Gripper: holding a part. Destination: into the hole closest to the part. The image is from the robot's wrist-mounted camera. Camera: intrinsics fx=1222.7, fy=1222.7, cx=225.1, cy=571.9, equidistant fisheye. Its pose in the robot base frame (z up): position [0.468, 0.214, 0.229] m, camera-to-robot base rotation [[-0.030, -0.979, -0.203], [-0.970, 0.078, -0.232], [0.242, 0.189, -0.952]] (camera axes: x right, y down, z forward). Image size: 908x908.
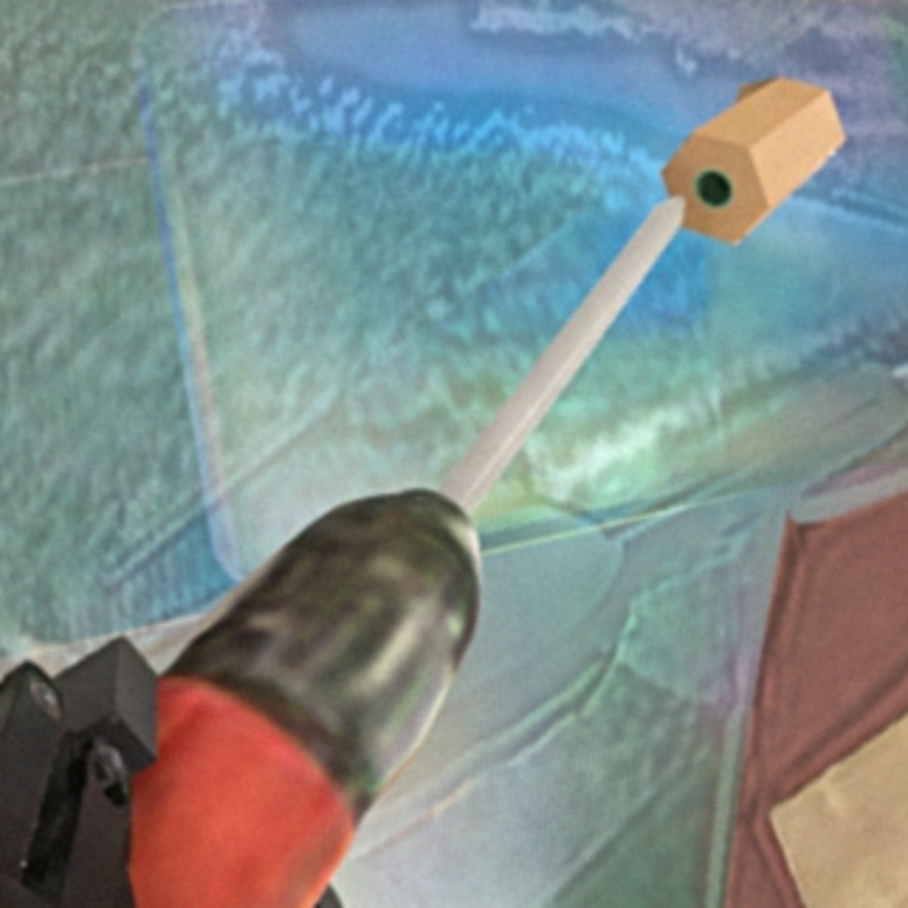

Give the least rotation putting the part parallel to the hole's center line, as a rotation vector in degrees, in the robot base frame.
[1, 6, -11]
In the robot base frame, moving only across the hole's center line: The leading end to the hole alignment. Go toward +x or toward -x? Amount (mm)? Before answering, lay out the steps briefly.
Move to the right ≈ 5.4 mm, along [-0.36, -0.58, 0.73]
Move toward the bottom of the picture ≈ -3.5 mm, along [-0.86, -0.10, -0.50]
x: 5.4 × -0.36 + -3.5 × -0.86 = 1.1 mm
So: +x, 1.1 mm
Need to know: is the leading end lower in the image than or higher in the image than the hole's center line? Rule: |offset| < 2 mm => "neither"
Lower
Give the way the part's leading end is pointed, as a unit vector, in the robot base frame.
[0.55, -0.72, -0.41]
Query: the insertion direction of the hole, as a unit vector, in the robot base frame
[0.36, -0.81, -0.47]
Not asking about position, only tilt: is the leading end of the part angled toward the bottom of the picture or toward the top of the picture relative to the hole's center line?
Up
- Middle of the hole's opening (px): [713, 188]
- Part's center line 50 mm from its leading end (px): [572, 348]
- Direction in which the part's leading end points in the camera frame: [0.59, -0.68, 0.45]
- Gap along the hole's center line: 2.4 mm
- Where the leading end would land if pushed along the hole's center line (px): [684, 196]
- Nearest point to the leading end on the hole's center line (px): [709, 192]
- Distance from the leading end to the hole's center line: 6.5 mm
